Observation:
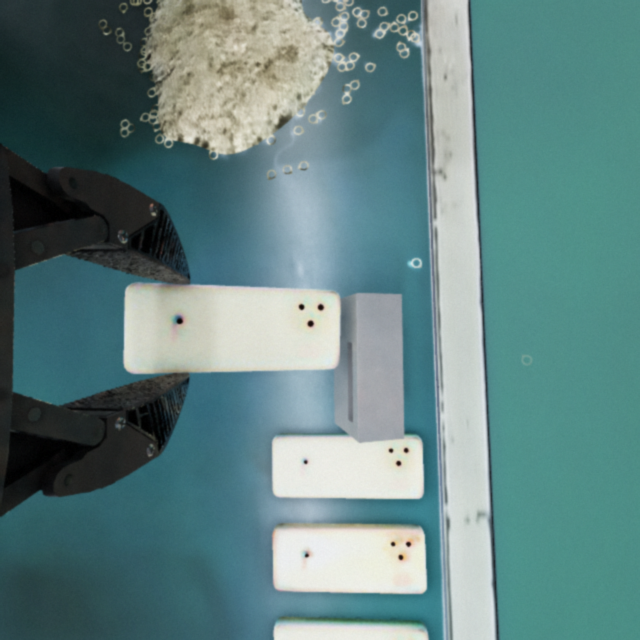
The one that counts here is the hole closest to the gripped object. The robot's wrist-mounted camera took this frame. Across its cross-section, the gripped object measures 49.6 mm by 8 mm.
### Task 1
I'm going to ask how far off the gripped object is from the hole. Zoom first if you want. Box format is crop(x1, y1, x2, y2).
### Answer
crop(90, 150, 410, 470)
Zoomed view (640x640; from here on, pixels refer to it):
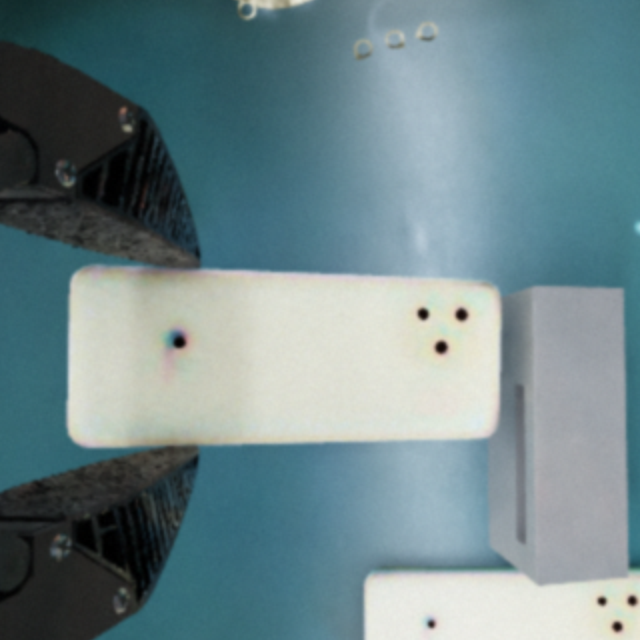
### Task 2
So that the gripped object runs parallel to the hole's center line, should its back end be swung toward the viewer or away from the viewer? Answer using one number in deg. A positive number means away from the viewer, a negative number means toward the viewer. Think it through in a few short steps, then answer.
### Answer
If it were straight, the gripped object would be seen about 72° from end-on
It's seen about 72° from end-on
Its back end leans 72 - 72 = 0°
Answer: 0
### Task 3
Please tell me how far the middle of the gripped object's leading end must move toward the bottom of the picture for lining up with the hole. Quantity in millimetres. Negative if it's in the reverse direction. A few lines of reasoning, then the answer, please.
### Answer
Leading end at [498, 359], hole at [520, 463]
Gap along the axis ≈ 7.6 mm
Pushed straight in, it lands at [520, 359]
Its miss has a component of 104.3 px toward the top of the picture
Scale that way ≈ 3.13 px/mm
Offset = 104.3 / 3.13 = 33.3 mm
Answer: +33.3
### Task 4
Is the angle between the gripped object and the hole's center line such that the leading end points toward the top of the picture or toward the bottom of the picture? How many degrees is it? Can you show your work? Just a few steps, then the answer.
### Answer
Leading end at [498, 359]
50 mm back along its center line: [339, 357]
If it were straight, that would be at [339, 359]
The difference has a component of 1.6 px toward the top of the picture
At about 3.33 px/mm, that's 1.6 / 3.33 = 0.5 mm
Its back end leans asin(0.5 / 50) = 1° that way, so its leading end points toward the bottom of the picture
Answer: 1 degree down
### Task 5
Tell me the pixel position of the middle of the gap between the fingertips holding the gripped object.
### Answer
[189, 356]
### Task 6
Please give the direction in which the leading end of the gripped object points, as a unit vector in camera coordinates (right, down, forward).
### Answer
[0.97, 0.02, 0.26]
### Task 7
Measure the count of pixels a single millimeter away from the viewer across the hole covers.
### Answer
1.1
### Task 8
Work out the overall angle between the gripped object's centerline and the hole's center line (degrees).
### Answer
1
